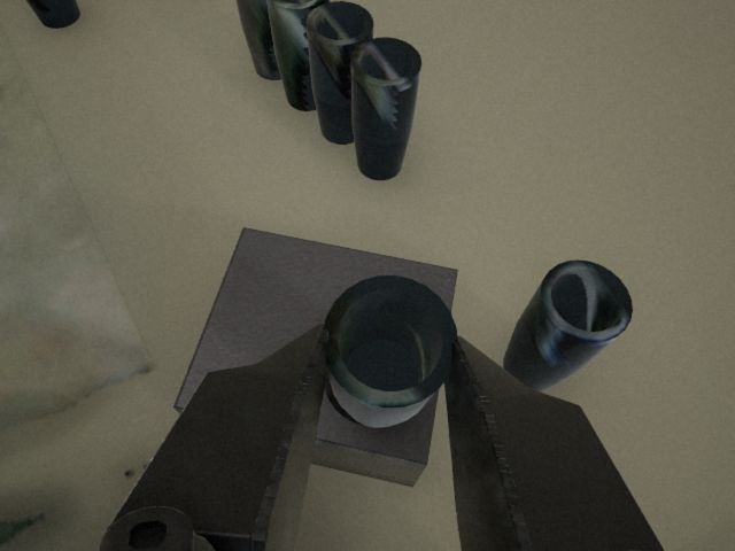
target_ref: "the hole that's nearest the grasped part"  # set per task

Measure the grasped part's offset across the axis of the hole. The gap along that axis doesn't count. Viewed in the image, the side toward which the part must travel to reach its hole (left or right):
Left
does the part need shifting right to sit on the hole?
no
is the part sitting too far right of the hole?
yes
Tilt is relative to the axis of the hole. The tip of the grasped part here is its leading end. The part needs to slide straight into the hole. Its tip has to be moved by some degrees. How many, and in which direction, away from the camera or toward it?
7 degrees, toward the camera.
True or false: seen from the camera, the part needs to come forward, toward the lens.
False
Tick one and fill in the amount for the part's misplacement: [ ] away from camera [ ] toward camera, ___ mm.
Toward camera, 3.5 mm
